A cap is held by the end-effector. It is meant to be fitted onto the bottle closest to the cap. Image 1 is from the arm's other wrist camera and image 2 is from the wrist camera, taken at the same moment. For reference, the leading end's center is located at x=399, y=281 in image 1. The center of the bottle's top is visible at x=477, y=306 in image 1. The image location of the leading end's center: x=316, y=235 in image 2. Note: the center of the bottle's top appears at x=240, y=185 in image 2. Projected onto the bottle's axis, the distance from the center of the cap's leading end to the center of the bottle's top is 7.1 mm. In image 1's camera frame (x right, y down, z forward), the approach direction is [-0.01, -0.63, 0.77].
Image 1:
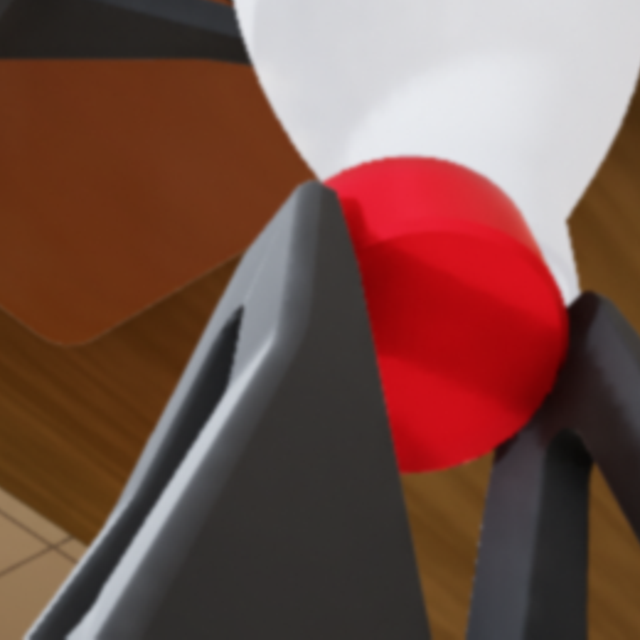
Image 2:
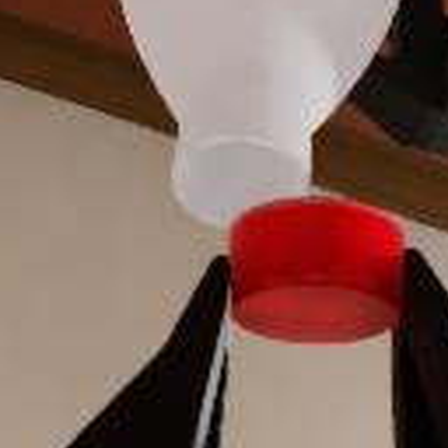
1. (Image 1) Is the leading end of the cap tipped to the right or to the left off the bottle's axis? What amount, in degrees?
left, 8.4 degrees

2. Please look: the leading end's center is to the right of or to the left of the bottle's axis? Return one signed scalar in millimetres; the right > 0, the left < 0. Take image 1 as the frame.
-9

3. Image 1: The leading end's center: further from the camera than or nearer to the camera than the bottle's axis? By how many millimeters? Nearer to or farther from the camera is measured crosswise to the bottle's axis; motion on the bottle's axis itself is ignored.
nearer, 12 mm

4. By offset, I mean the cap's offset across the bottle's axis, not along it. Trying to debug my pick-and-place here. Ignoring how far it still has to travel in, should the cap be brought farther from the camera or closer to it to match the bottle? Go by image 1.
Farther

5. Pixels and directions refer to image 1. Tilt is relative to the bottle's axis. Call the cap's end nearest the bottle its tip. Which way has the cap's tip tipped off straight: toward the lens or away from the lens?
Away from the lens, by 12.5°.
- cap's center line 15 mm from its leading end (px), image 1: x=423, y=355
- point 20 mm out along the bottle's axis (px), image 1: x=492, y=434
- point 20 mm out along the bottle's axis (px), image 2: x=232, y=274
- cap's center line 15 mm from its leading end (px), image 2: x=314, y=315
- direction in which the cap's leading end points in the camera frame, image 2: [0.05, -0.91, 0.42]
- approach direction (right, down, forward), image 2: [0.06, -0.77, 0.64]
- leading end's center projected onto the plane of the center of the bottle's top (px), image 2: x=317, y=205
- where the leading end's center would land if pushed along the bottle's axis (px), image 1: x=397, y=239

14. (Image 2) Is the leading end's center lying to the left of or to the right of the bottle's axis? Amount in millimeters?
right, 14 mm

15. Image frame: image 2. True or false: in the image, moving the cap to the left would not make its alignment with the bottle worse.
True
